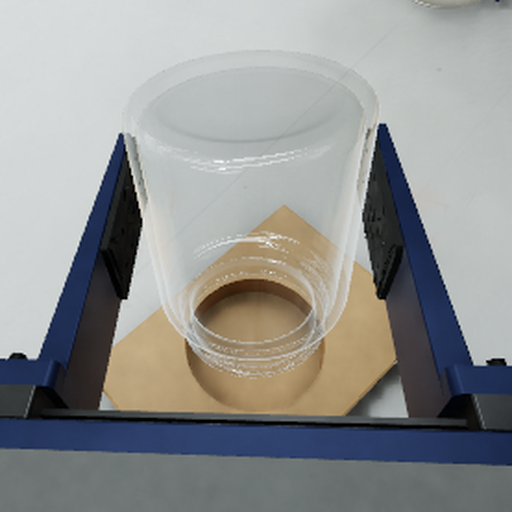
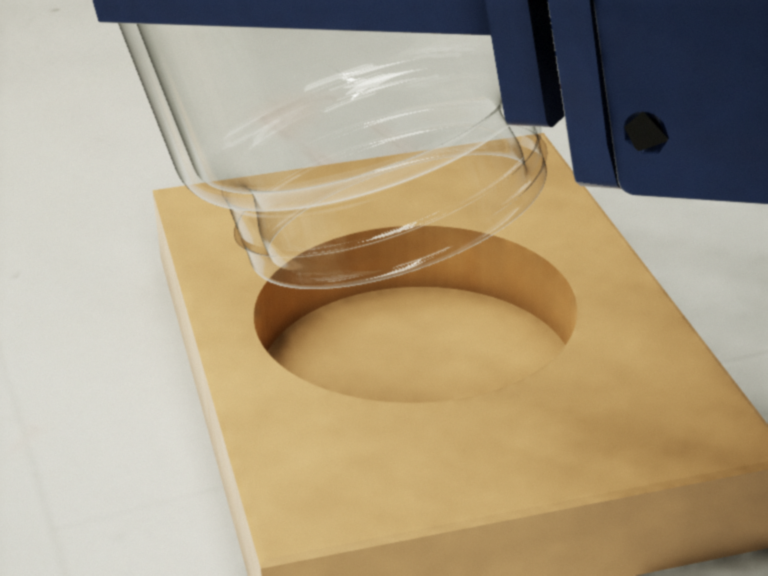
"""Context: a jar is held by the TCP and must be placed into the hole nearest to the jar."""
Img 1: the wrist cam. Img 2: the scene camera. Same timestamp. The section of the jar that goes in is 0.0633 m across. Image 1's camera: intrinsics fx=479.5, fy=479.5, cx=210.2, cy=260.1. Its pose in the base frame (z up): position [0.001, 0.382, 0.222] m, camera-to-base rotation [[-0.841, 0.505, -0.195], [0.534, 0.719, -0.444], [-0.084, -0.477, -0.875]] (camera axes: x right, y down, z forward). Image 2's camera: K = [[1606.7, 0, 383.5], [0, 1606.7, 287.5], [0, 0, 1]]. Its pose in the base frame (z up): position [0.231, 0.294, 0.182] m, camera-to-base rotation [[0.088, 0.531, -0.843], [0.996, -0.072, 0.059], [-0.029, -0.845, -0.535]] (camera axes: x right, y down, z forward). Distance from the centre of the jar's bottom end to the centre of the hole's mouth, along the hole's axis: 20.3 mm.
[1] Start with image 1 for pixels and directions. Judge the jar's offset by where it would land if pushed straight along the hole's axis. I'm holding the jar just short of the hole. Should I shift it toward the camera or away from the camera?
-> I should shift it toward the camera.

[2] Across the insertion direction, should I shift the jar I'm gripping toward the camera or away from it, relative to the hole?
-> I should shift it toward the camera.

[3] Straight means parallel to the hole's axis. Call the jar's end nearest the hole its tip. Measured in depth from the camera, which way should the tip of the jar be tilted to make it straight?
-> Away from the camera

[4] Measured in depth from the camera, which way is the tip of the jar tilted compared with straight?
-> Toward the camera
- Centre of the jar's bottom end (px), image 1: (253, 319)
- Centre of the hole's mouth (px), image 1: (254, 340)
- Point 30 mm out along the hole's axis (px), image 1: (253, 317)
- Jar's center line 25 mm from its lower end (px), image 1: (252, 279)
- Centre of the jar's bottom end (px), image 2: (399, 217)
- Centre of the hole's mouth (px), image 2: (415, 306)
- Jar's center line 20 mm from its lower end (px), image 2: (368, 124)
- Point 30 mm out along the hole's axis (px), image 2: (412, 176)
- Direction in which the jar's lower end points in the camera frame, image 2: [0.30, 0.88, 0.38]
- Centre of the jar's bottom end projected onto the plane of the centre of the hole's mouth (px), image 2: (401, 303)
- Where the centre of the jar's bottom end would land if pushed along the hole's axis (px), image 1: (253, 334)

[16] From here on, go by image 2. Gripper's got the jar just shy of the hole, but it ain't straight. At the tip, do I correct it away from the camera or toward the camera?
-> Away

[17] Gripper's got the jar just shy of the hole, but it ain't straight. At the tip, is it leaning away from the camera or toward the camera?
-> Toward
